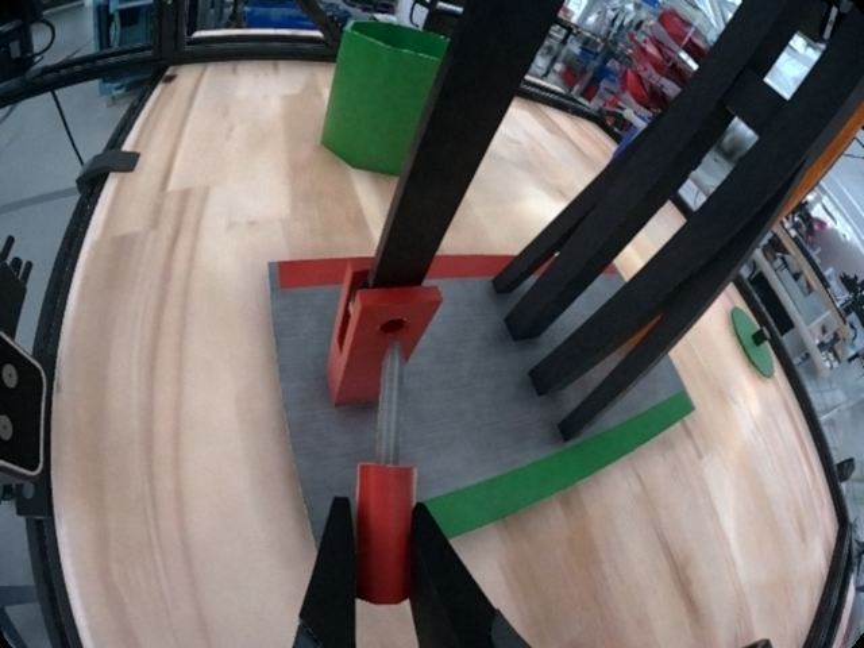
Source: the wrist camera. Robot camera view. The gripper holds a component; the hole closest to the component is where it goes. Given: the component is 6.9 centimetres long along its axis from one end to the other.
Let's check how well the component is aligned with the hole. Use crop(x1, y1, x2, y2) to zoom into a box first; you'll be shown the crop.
crop(330, 300, 500, 470)
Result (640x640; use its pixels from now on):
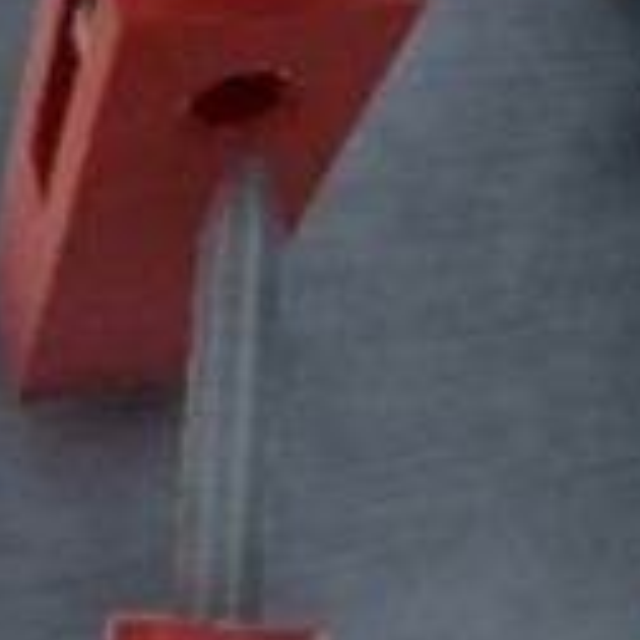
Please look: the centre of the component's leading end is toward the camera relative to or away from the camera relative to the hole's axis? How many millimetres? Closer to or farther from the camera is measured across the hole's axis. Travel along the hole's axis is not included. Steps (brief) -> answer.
Leading end at (248, 157), hole at (240, 108)
Gap along the axis ≈ 2.9 mm
Pushed straight in, it lands at (237, 123)
Its miss has a component of 13.3 px away from the camera
Scale that way ≈ 6.43 px/mm
Offset = 13.3 / 6.43 = 2.1 mm
=> 2.1 mm away
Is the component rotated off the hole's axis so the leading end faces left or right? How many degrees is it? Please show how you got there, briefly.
Leading end at (248, 157)
30 mm back along its center line: (220, 578)
If it were straight, that would be at (375, 554)
The difference has a component of 158.8 px left
At about 15.04 px/mm, that's 158.8 / 15.04 = 10.6 mm
Its rear end leans asin(10.6 / 30) = 21° that way, so its leading end points right
=> 21° right
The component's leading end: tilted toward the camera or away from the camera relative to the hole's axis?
toward
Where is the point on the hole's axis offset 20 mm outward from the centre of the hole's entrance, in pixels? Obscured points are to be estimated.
(321, 363)
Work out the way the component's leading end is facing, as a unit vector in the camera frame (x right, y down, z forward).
[0.04, -0.94, 0.35]
